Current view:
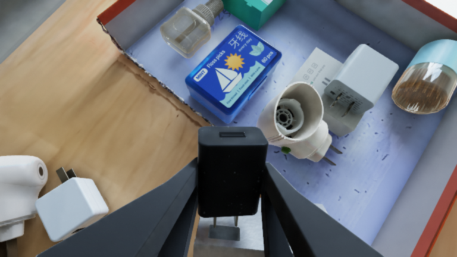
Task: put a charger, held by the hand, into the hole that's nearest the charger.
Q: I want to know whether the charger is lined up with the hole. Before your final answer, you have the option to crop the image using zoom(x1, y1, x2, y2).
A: zoom(160, 137, 280, 257)
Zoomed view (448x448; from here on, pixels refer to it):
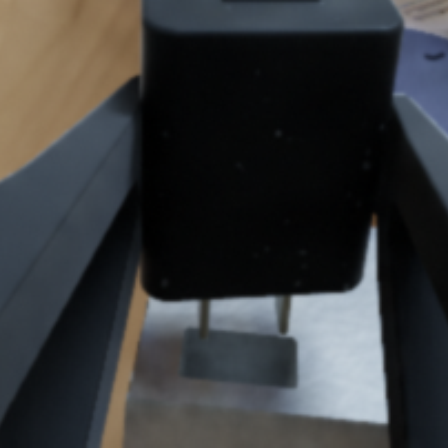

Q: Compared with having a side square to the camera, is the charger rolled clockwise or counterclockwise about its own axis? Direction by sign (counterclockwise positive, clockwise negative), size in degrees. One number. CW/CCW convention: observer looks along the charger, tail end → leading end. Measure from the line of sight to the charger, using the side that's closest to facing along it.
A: 10

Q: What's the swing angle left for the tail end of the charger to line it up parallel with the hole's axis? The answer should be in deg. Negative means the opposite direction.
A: -1

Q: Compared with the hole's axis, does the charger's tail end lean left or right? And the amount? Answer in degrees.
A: 1° left

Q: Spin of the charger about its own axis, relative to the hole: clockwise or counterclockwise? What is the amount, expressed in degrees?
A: 9° counterclockwise

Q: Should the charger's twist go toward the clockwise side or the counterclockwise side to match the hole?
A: clockwise

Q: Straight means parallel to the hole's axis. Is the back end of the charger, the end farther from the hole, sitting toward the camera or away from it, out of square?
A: Toward the camera

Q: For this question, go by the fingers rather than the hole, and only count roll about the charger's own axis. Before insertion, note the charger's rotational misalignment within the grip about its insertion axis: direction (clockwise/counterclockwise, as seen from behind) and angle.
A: Counterclockwise, 10°

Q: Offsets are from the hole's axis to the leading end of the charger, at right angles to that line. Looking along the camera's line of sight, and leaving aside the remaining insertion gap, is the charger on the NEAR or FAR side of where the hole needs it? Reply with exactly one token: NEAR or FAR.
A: FAR

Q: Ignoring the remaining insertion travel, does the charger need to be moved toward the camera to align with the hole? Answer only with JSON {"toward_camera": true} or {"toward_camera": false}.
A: {"toward_camera": true}

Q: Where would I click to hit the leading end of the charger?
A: [242, 322]

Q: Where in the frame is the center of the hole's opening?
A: [239, 356]

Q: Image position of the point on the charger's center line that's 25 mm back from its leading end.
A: [251, 200]

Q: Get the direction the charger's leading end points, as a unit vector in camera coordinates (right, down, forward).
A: [-0.07, 0.90, 0.42]

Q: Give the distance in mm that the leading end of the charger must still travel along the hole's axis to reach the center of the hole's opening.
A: 2.2 mm

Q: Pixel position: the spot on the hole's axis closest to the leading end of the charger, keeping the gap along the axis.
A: [240, 345]

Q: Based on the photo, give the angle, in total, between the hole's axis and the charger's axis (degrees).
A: 7
